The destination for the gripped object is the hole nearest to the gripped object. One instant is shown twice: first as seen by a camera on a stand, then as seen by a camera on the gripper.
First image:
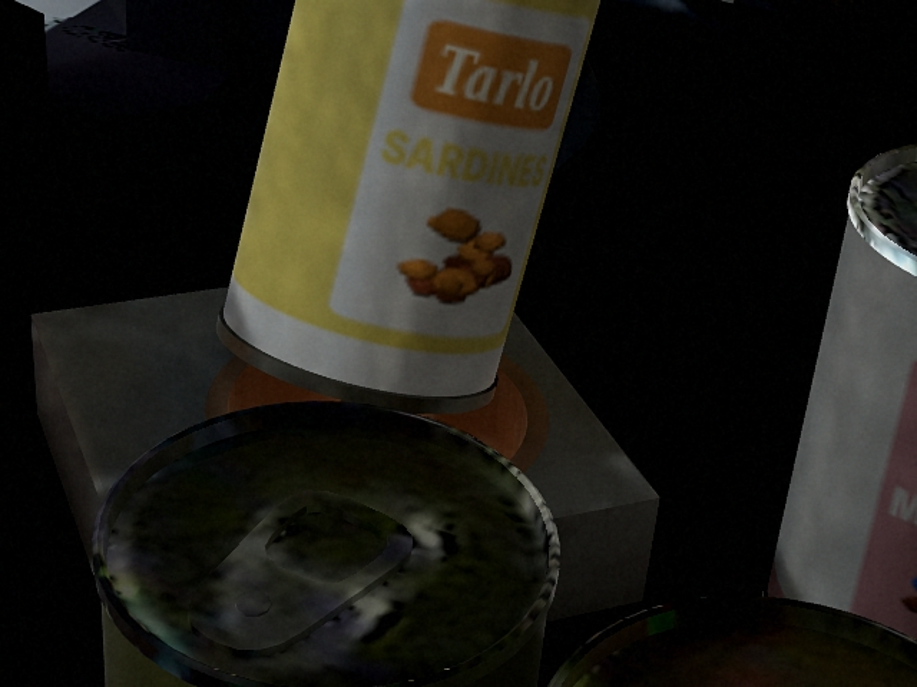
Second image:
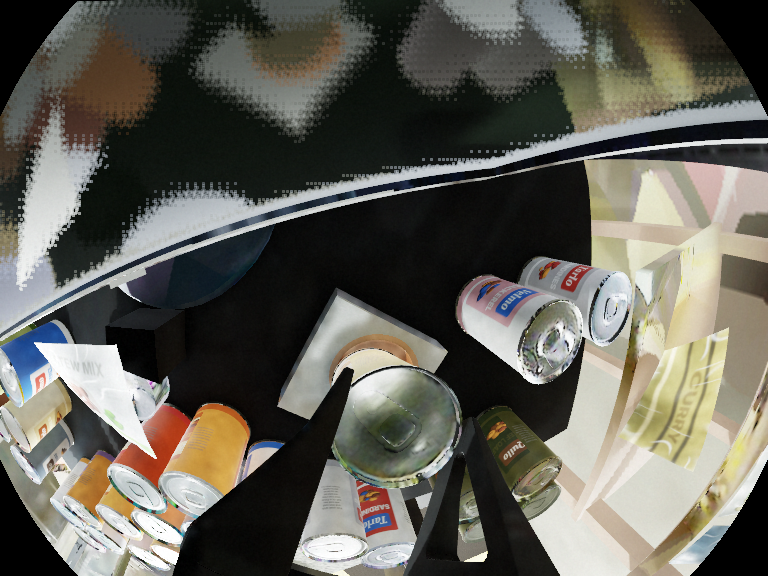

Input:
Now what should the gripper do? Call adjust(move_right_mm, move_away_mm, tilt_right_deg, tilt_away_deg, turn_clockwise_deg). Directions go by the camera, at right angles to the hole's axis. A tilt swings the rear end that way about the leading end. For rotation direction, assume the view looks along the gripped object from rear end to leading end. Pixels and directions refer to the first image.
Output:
adjust(4.6, -1.5, -11, -16, 0)
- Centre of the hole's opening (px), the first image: [378, 408]
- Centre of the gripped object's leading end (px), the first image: [356, 357]
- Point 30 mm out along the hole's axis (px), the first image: [386, 271]
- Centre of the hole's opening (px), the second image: [374, 376]
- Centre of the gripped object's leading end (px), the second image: [370, 386]
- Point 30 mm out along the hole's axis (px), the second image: [383, 399]
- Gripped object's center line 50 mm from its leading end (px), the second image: [382, 406]
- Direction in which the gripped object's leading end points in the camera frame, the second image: [-0.17, 0.13, 0.98]
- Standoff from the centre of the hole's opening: 10.2 mm
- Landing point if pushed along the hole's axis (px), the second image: [368, 379]
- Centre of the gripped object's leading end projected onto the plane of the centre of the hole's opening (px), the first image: [354, 402]
